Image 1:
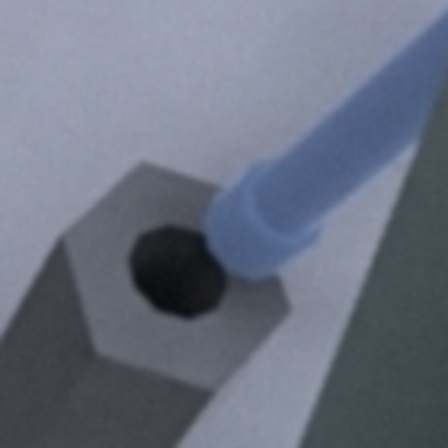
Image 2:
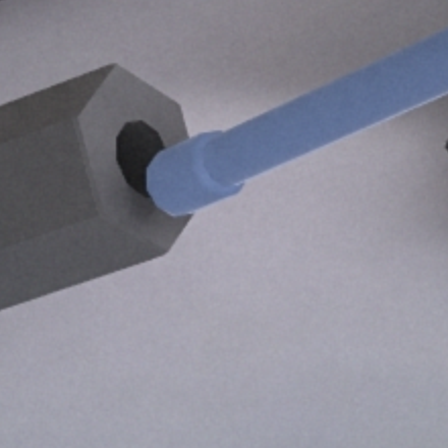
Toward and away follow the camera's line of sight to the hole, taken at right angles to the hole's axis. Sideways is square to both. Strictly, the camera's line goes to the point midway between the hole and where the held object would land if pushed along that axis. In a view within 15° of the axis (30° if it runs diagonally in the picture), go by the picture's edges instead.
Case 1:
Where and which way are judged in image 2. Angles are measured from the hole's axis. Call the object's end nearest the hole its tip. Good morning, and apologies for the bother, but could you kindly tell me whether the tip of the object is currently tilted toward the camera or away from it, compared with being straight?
Away
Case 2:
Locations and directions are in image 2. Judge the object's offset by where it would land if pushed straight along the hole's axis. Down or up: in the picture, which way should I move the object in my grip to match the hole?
up
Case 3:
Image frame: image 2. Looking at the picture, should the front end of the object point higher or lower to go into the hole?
higher
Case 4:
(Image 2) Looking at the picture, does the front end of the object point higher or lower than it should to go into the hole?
lower
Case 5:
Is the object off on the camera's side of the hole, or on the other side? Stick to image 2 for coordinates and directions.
the camera's side
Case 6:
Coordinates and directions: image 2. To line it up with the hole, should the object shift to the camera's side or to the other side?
the other side
